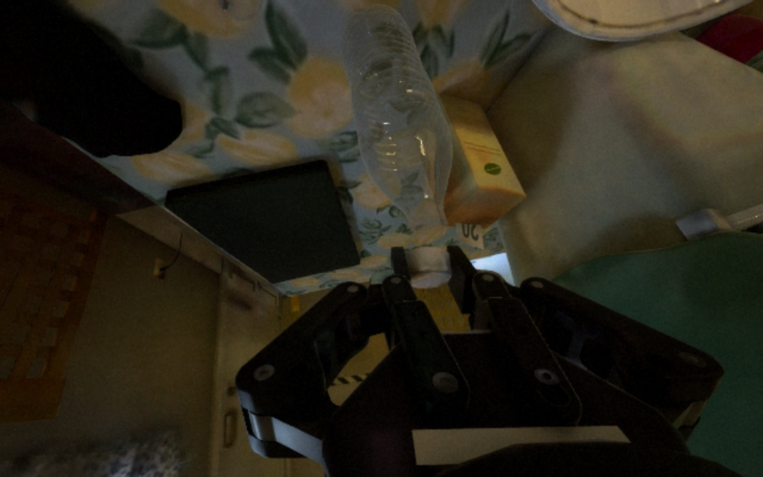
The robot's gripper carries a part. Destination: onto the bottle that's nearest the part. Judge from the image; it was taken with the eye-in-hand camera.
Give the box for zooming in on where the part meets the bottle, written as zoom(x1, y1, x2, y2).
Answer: zoom(350, 180, 480, 310)
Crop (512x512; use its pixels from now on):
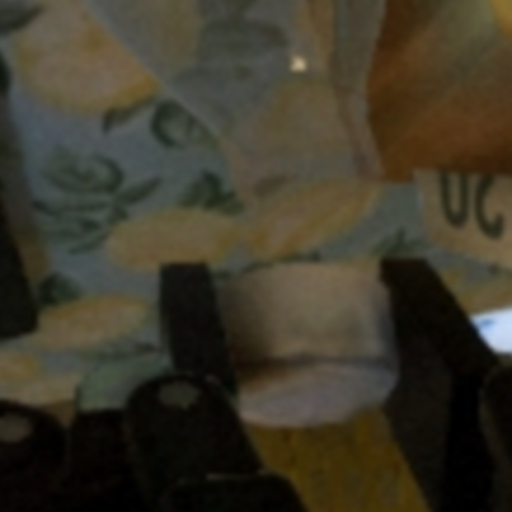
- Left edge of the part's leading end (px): [197, 318]
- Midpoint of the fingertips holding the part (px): [290, 319]
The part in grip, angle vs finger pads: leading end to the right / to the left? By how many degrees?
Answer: 0 deg
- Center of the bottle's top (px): [310, 185]
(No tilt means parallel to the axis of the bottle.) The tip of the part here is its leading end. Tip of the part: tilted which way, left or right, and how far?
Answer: 8° to the right
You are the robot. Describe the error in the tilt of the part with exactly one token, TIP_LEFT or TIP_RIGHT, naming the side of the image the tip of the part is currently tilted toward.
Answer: TIP_RIGHT
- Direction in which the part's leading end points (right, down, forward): [-0.03, -0.87, 0.50]
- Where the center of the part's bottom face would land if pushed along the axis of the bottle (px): [263, 196]
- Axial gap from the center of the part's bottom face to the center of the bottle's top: 18.3 mm
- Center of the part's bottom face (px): [292, 304]
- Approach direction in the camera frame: [-0.18, -0.88, 0.45]
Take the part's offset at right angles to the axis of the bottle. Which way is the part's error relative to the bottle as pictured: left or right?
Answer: Left
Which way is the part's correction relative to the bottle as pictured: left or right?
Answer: Right
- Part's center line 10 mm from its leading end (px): [299, 368]
